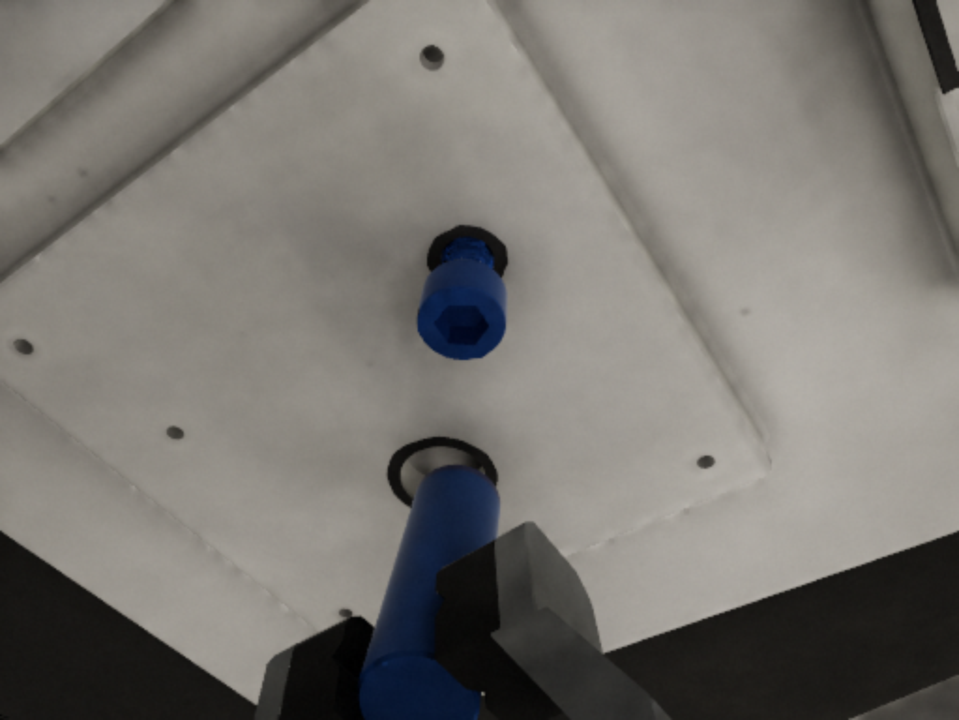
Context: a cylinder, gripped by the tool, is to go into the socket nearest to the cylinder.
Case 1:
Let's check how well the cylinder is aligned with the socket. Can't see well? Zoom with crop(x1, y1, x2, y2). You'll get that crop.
crop(230, 250, 700, 720)
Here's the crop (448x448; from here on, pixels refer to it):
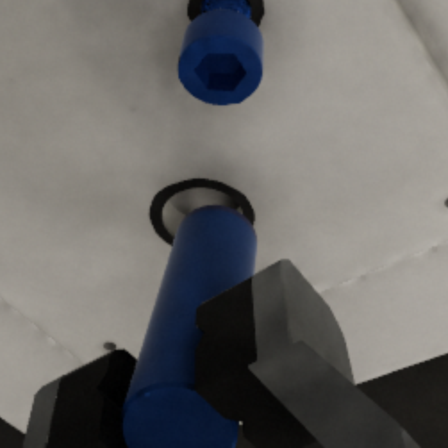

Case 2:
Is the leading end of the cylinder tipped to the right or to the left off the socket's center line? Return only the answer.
right

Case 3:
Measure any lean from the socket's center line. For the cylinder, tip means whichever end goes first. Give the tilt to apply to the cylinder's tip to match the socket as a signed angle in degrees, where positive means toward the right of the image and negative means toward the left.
-4°

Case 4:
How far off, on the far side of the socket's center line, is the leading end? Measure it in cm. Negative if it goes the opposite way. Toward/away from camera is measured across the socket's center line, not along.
-0.3

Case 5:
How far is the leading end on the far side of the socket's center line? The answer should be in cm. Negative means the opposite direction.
-0.3

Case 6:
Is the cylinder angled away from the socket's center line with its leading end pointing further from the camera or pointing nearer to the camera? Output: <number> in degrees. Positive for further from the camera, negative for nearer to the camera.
16

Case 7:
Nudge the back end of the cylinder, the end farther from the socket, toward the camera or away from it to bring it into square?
Away from it
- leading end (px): (216, 240)
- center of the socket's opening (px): (202, 218)
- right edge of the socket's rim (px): (243, 221)
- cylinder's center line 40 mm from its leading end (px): (186, 379)

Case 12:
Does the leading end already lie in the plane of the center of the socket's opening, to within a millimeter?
no
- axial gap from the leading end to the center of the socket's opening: 0.9 cm
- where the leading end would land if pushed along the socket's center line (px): (219, 207)
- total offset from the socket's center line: 0.5 cm
